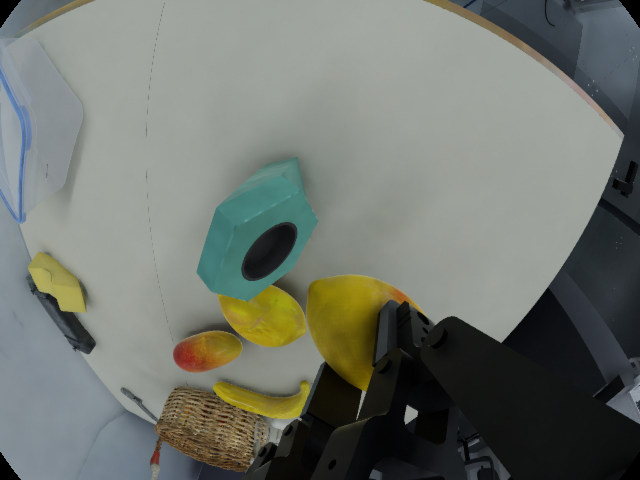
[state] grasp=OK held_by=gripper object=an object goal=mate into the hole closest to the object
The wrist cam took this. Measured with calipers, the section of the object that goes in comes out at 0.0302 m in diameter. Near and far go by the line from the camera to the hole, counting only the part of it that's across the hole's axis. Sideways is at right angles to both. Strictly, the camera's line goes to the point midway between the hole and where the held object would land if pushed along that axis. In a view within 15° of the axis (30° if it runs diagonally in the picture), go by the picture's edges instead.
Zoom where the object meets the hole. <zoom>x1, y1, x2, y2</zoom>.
<zoom>150, 150, 380, 380</zoom>
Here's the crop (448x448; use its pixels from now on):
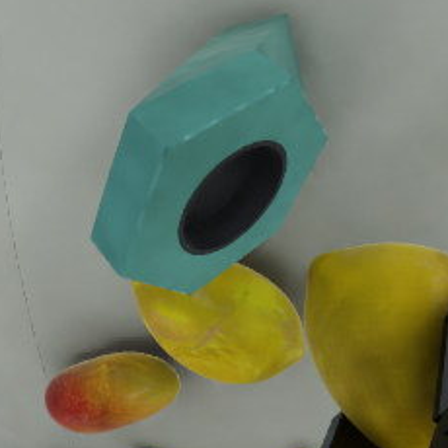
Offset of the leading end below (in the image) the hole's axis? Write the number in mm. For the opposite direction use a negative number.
-2.2
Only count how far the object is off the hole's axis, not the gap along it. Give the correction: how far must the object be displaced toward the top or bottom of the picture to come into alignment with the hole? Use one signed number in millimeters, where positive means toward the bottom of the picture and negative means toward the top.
+2.2 mm
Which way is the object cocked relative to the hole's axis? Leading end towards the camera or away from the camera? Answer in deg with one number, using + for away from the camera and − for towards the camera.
-8
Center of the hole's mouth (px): (235, 200)
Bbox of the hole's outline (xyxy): [183, 146, 282, 250]
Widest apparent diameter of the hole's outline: 129 px
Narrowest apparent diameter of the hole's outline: 62 px
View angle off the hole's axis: 62°
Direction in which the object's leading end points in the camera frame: [-0.75, -0.62, 0.24]
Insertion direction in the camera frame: [-0.72, -0.58, 0.38]
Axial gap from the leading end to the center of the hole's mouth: 28.3 mm
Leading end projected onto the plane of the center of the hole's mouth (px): (240, 193)
